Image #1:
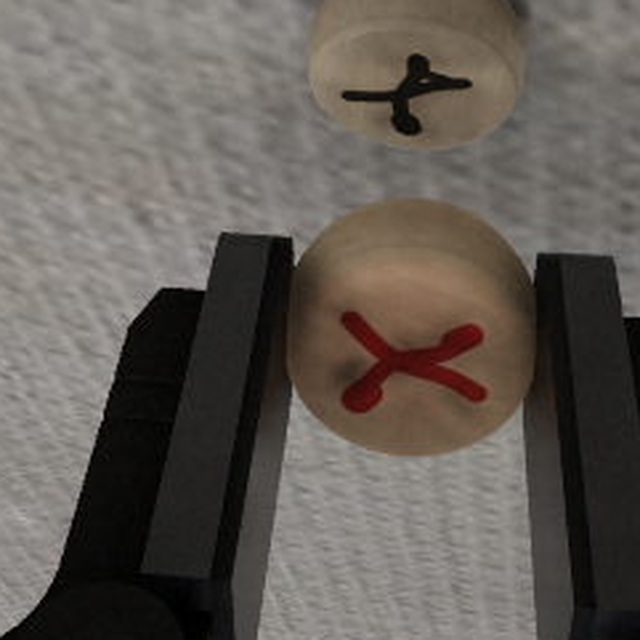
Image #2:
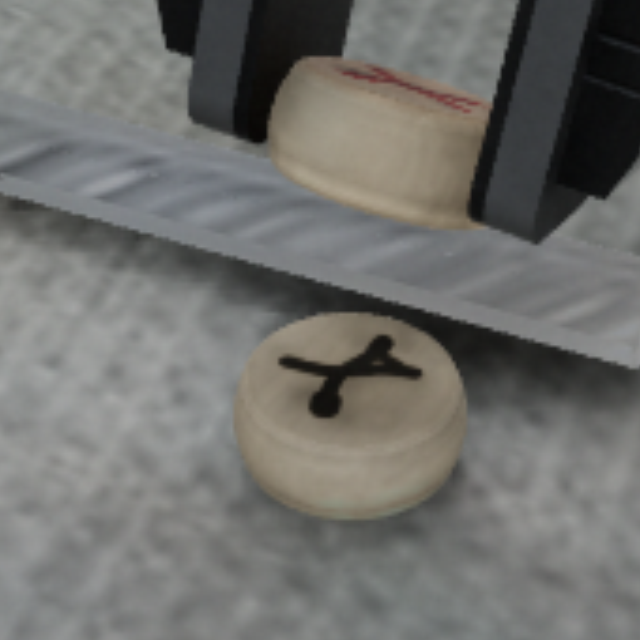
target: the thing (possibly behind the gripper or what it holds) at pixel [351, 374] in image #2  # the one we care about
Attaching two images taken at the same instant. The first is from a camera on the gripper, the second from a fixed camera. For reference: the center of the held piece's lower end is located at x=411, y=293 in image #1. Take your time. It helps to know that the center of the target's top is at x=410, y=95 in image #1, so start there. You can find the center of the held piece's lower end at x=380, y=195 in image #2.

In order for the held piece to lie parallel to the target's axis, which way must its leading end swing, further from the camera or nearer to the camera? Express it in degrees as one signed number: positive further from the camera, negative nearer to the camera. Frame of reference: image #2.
+24

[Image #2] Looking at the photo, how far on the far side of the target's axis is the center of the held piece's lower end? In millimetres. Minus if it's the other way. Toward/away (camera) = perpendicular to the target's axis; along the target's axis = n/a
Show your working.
Image #2: leading end at x=380, y=195, target at x=351, y=374
Image #1: leading end at x=411, y=293, target at x=410, y=95
Let g be the gap along the axis, d the offset away from image #2's camera, and s the offset to the right in image #2
s ≈ 2.4 mm
In image #2 it looks 17.8 mm out along the axis: 0.77 g + 0.64 d = 17.8
In image #1 it looks 19.6 mm out along the axis: 0.81 g - 0.52 d - 0.27 s = 19.6
Solving: g = 24.2 mm, d = -1.3 mm
Answer: -1.3

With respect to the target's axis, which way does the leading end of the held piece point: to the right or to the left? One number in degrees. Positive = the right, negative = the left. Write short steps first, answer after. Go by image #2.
Leading end at x=380, y=195
10 mm back along its center line: x=408, y=99
If it were straight, that would be at x=383, y=110
The difference has a component of 24.8 px to the right
At about 10.25 px/mm, that's 24.8 / 10.25 = 2.4 mm
Its tail end leans asin(2.4 / 10) = 14° that way, so its leading end points to the left
Answer: -14

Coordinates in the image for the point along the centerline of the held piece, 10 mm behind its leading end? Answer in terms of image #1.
x=409, y=355

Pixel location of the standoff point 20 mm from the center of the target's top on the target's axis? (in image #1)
x=389, y=251

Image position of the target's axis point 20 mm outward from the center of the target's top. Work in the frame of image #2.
x=355, y=222

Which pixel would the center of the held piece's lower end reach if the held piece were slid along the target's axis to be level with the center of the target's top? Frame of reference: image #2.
x=373, y=382

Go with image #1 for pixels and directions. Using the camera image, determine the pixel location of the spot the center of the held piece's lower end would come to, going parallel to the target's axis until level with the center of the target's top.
x=434, y=99

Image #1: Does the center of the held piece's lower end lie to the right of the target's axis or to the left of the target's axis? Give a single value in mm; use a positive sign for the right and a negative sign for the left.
+2.8

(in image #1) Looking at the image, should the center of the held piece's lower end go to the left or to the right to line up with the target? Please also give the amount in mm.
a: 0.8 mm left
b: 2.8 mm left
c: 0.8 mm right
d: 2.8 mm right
b
